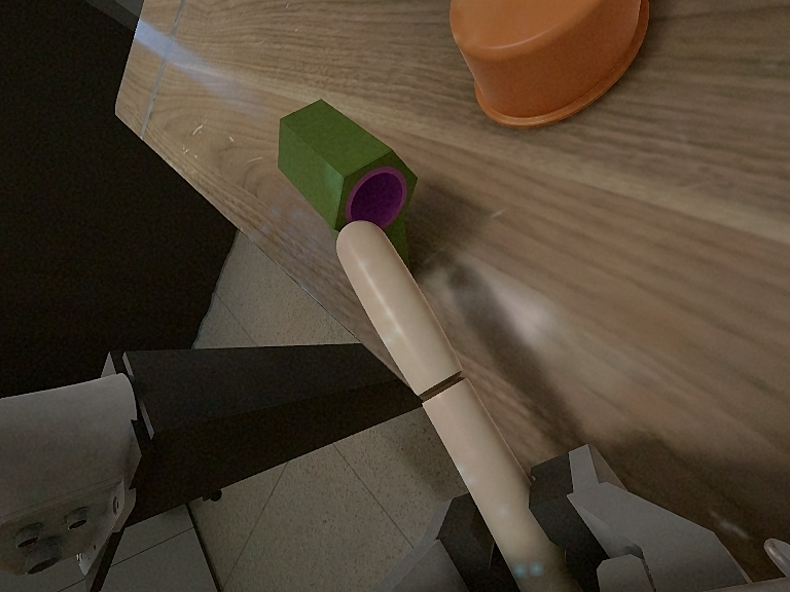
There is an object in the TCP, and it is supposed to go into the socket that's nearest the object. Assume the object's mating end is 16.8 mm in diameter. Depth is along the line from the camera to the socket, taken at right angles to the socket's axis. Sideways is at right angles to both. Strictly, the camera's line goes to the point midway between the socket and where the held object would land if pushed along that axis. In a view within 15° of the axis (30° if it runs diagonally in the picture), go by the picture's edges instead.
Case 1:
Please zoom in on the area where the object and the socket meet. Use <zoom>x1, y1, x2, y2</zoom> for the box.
<zoom>200, 80, 520, 400</zoom>
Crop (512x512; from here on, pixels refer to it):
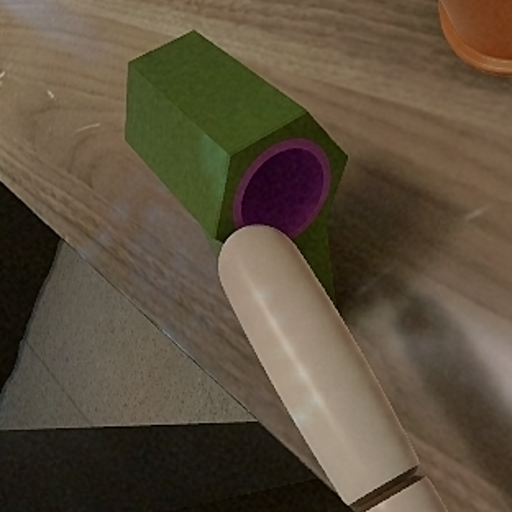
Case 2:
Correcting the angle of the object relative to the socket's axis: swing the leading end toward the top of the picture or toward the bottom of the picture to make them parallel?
down
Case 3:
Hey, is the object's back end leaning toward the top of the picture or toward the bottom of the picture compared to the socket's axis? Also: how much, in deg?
down, 12°
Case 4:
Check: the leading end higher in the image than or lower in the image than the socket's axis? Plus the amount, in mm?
lower, 12 mm
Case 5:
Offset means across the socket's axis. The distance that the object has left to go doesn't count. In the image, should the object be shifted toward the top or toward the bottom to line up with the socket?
Toward the top
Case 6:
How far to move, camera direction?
3 mm away from the camera.
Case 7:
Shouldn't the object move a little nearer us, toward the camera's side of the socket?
No
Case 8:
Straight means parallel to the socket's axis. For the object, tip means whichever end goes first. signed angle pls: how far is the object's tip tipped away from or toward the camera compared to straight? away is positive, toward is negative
-7°
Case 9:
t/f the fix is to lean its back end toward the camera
true
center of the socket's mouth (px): [284, 196]
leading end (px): [242, 237]
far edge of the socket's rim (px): [305, 221]
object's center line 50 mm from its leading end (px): [369, 460]
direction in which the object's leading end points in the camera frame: [-0.47, -0.82, 0.33]
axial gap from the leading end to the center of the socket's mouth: 2 mm
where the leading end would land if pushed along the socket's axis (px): [237, 231]
